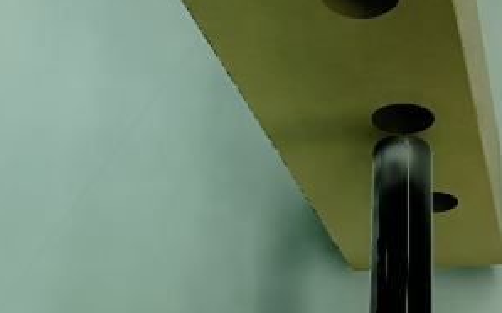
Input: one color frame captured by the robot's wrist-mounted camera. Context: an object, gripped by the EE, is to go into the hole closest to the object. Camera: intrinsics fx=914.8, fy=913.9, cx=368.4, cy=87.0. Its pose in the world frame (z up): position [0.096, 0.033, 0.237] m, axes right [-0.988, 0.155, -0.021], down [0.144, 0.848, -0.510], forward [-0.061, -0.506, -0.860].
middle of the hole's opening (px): (402, 119)
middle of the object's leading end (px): (402, 143)
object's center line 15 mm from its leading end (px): (401, 220)
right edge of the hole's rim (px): (434, 119)
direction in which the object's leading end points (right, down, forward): [0.03, -0.90, 0.43]
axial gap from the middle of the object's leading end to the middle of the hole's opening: 4.1 mm
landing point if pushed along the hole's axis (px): (402, 123)
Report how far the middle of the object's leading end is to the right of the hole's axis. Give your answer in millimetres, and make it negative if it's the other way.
0.0
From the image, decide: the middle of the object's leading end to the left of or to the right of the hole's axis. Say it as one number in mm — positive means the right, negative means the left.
0.0
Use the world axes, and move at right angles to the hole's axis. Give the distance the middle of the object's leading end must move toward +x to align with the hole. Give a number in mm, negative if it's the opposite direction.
0.0
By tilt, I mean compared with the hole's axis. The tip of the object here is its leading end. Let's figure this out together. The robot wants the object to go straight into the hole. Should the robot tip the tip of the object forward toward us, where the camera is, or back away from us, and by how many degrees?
Back away from us, 5 degrees.
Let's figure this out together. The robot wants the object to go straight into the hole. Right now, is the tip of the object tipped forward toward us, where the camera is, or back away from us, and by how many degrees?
Forward toward us, 5 degrees.
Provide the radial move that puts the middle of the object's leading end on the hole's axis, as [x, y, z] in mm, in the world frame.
[0.0, 0.0, 1.8]
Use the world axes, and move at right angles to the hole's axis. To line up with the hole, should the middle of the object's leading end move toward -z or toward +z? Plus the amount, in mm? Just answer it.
1.8 mm +z
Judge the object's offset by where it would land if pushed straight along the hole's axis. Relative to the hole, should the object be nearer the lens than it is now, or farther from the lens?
Nearer
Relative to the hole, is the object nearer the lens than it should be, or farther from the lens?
Farther
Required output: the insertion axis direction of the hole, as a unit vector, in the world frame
[-0.18, -0.98, 0.00]
